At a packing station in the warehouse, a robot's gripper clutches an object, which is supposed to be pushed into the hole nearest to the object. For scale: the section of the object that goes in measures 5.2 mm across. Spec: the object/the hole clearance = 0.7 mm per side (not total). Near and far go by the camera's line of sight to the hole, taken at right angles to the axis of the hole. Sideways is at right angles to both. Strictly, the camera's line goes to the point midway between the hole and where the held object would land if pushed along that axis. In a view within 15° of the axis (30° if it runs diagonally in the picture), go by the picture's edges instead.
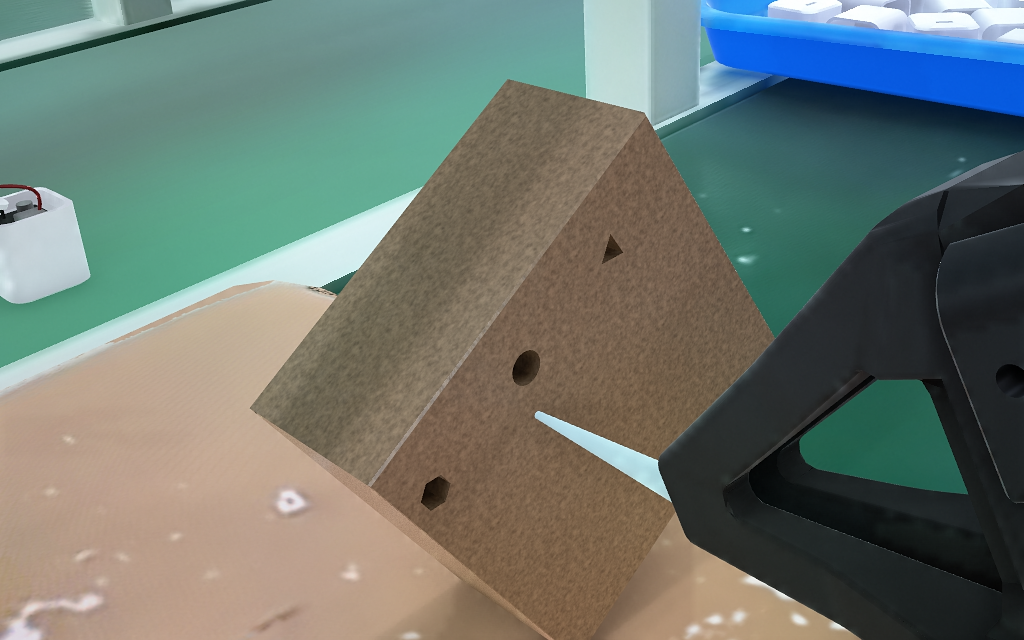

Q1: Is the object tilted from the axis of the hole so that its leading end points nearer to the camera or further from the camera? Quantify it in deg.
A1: 0°
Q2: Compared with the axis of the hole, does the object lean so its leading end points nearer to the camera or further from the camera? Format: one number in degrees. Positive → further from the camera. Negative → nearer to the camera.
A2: 0
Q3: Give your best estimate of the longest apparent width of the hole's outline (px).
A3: 38 px
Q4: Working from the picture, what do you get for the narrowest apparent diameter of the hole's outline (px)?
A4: 25 px
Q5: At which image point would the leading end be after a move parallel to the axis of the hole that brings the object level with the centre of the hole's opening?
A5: [526, 408]
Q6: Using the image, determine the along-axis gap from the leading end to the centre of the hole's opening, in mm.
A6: 3.0 mm
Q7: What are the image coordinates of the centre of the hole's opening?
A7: [526, 368]
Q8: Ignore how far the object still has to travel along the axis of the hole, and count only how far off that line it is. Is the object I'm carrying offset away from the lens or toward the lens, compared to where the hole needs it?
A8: It's offset away from the lens.
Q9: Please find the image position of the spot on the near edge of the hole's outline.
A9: [515, 362]
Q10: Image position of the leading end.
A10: [537, 414]
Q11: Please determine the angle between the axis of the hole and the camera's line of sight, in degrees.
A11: 49°
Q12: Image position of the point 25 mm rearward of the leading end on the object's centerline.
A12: [642, 468]
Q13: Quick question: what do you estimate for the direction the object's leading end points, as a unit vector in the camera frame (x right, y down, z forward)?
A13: [-0.67, -0.30, 0.68]
